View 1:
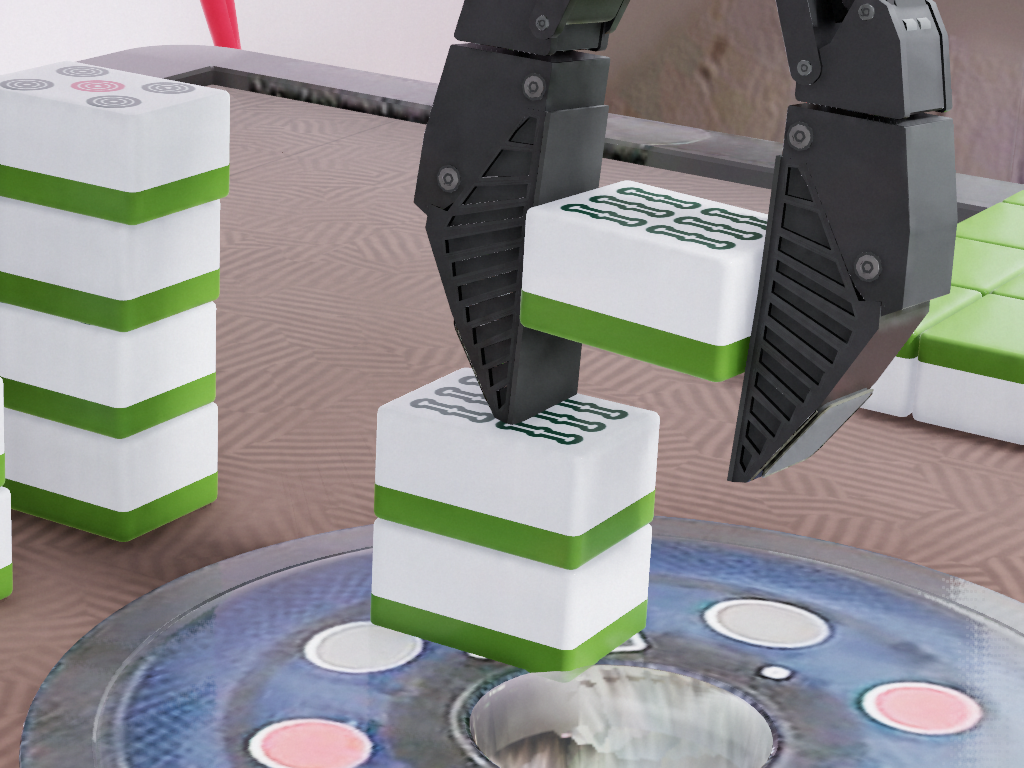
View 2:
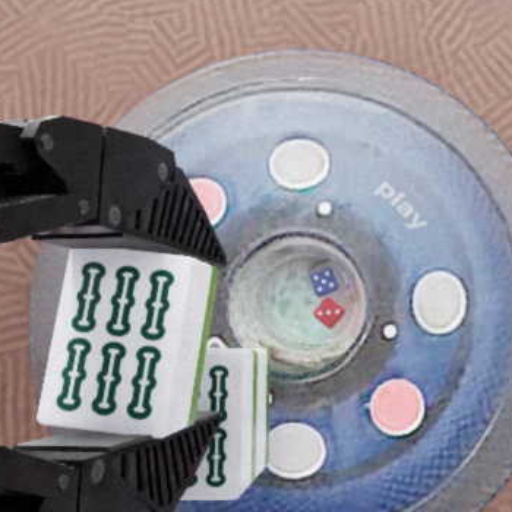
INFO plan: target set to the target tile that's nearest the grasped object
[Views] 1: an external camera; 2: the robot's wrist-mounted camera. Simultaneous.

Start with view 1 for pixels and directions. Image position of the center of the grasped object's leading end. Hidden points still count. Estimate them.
(665, 336)
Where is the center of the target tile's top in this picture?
(519, 408)
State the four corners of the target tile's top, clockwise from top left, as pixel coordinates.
(372, 406), (464, 363), (665, 411), (580, 458)
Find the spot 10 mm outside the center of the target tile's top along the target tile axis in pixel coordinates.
(521, 363)
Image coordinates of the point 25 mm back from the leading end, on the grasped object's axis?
(674, 217)
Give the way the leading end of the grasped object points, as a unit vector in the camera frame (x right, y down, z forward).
[-0.05, 0.94, 0.33]
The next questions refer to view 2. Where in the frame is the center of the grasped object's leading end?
(152, 338)
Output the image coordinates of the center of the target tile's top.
(189, 425)
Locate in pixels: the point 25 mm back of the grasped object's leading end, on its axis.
(115, 338)
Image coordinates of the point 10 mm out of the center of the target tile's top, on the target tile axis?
(178, 430)
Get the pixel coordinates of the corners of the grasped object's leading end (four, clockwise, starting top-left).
(110, 254), (220, 267), (195, 426), (81, 412)
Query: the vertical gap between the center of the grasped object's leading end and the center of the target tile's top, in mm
20.5 mm
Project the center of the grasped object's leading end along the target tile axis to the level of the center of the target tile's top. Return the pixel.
(175, 337)
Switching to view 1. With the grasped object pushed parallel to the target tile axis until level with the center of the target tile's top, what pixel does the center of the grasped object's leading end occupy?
(658, 431)
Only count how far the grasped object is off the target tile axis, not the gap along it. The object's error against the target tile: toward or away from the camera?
Toward
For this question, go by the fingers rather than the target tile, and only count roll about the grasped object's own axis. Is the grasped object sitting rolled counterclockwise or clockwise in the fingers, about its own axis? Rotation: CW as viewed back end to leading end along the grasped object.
clockwise
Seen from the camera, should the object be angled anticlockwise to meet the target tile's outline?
Yes
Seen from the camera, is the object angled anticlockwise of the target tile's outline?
No
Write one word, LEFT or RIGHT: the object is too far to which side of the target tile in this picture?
RIGHT
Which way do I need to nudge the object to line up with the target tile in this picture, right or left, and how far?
Left, 29.0 mm
